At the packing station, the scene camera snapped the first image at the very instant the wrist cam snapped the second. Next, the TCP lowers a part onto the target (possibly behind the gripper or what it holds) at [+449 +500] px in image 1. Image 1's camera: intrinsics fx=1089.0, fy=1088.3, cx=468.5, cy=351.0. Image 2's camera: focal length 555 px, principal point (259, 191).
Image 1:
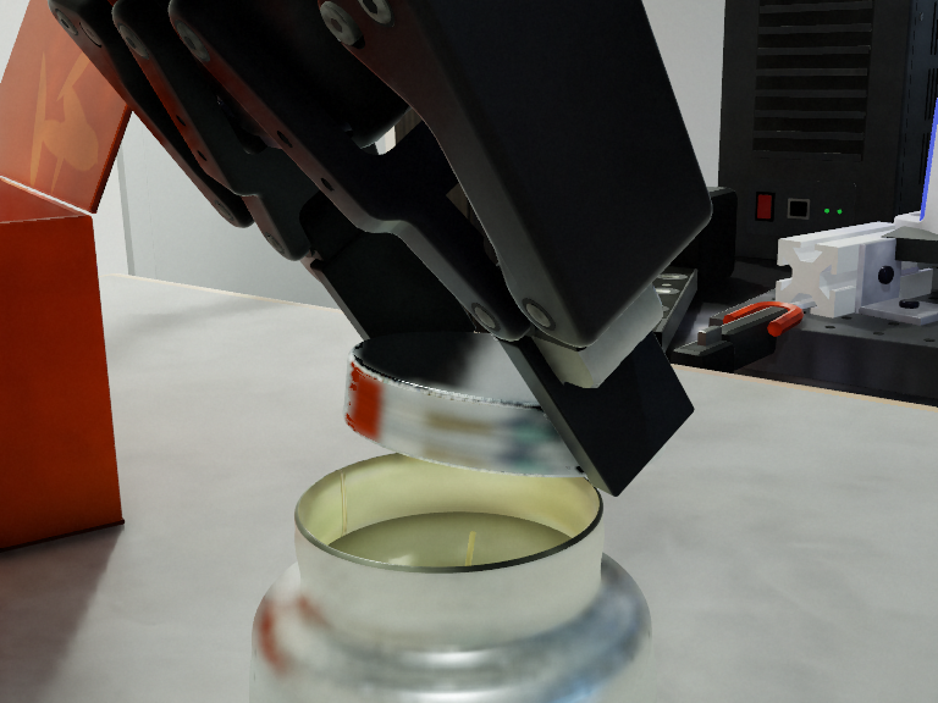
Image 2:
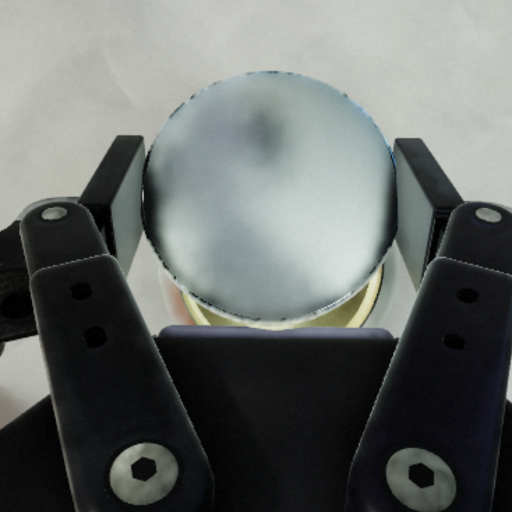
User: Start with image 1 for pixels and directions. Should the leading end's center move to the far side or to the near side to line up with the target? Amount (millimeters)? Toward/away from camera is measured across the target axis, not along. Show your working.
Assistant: Leading end at (503, 426), target at (449, 500)
Gap along the axis ≈ 11.3 mm
Pushed straight on, it lands at (504, 479)
Its miss has a component of 20.5 px to the far side
Scale that way ≈ 1.95 px/mm
Offset = 20.5 / 1.95 = 10.5 mm
Final answer: near side, 10.5 mm
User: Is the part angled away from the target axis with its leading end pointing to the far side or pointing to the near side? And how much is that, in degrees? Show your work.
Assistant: If it were straight, the part would be seen about 71° from end-on
It's seen about 75° from end-on
Its back end leans 75 - 71 = 4° to the far side, so its leading end points to the near side
Final answer: near side, 4°
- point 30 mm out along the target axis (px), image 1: (445, 350)
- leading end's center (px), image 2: (269, 201)
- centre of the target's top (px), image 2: (279, 258)
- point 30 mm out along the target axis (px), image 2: (281, 258)
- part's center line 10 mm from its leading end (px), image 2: (270, 192)
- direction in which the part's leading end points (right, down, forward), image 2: [0.00, 0.25, 0.97]
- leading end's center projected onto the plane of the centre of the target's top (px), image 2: (269, 205)
